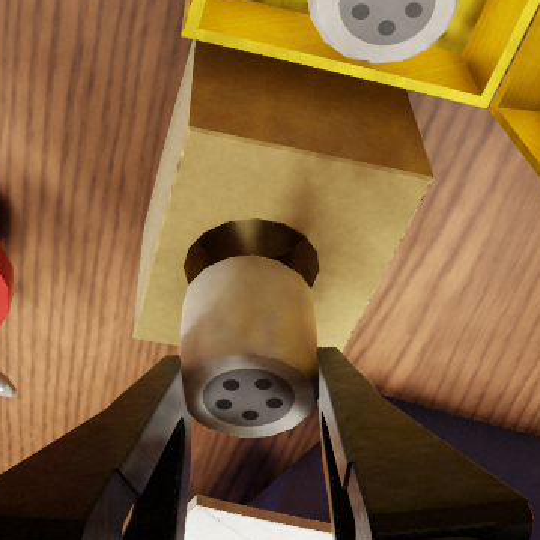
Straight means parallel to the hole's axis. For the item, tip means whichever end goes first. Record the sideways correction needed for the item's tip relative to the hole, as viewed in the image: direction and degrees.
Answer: Left, 1.9°
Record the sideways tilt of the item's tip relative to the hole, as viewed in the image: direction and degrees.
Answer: Right, 1.9°
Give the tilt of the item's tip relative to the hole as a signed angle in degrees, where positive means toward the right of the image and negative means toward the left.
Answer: +1.9°
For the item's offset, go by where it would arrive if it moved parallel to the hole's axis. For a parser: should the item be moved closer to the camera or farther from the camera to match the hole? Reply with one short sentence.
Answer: It should be moved closer to the camera.
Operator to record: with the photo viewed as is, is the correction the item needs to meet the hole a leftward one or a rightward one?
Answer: Rightward
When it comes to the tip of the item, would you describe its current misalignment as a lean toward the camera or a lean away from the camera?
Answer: Away
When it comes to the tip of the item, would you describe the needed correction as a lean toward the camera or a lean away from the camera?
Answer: Toward
